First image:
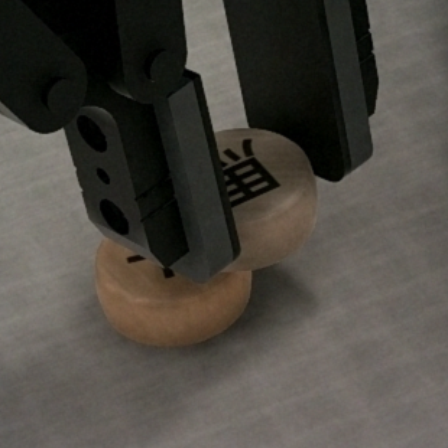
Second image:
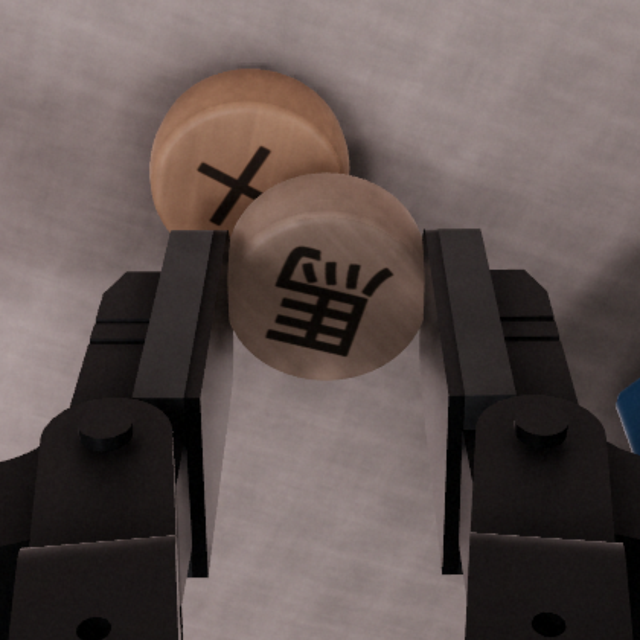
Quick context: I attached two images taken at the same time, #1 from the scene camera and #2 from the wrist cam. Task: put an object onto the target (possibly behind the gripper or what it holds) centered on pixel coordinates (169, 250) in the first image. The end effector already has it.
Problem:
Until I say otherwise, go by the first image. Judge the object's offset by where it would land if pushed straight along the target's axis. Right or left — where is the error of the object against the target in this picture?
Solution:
Right
